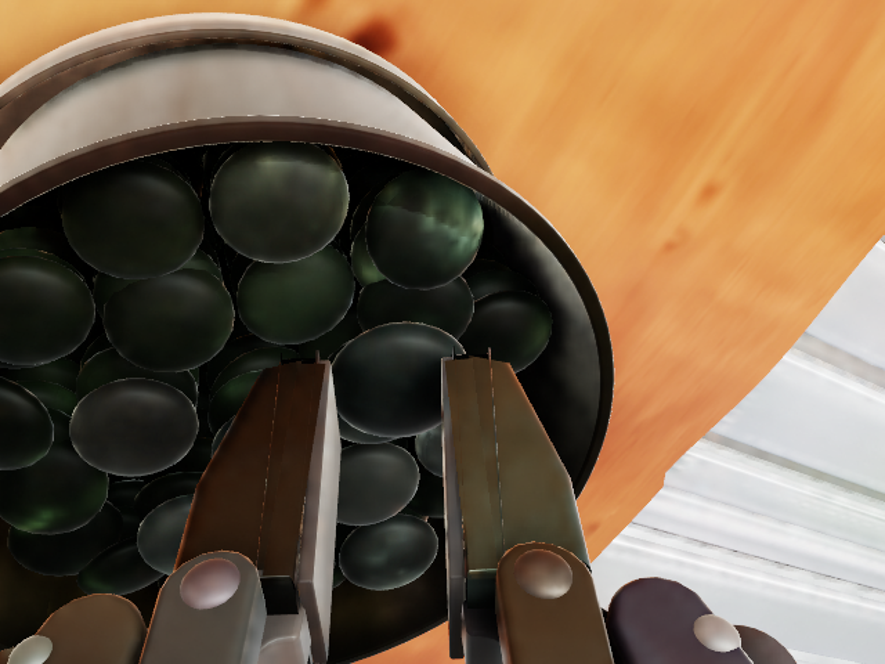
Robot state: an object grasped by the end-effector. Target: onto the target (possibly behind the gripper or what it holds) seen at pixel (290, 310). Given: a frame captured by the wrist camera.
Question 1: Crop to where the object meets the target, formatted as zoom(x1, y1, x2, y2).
zoom(160, 100, 550, 490)
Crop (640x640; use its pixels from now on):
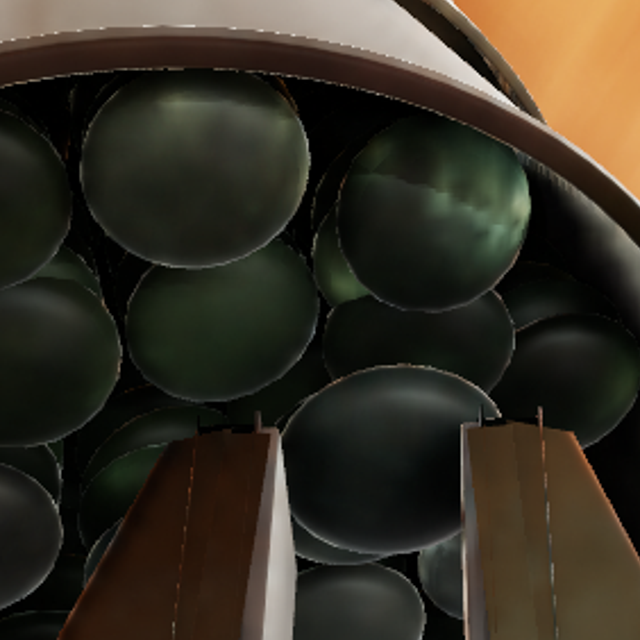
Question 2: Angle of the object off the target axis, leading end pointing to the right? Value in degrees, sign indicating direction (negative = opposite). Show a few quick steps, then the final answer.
Leading end at [391, 448]
10 mm back along its center line: [405, 525]
If it were straight, that would be at [417, 522]
The difference has a component of 12.2 px to the left
At about 11.73 px/mm, that's 12.2 / 11.73 = 1.0 mm
Its back end leans asin(1.0 / 10) = 6° that way, so its leading end points to the right
Final answer: 6
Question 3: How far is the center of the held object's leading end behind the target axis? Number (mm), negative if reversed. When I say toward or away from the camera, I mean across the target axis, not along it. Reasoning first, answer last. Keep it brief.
Leading end at [391, 448], target at [213, 345]
Gap along the axis ≈ 26.8 mm
Pushed straight on, it lands at [334, 284]
Its miss has a component of 25.7 px toward the viewer
Scale that way ≈ 7.89 px/mm
Offset = 25.7 / 7.89 = 3.3 mm
Final answer: -3.3
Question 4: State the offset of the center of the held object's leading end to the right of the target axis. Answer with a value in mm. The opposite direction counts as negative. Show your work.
Leading end at [391, 448], target at [213, 345]
Gap along the axis ≈ 26.8 mm
Pushed straight on, it lands at [334, 284]
Its miss has a component of 132.9 px to the right
Scale that way ≈ 9.76 px/mm
Offset = 132.9 / 9.76 = 13.6 mm
Final answer: 13.6
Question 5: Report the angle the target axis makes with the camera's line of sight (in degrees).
36
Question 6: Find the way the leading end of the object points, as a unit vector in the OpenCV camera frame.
[-0.15, -0.62, 0.77]
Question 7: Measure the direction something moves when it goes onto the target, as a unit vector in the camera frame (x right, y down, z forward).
[-0.25, -0.60, 0.76]
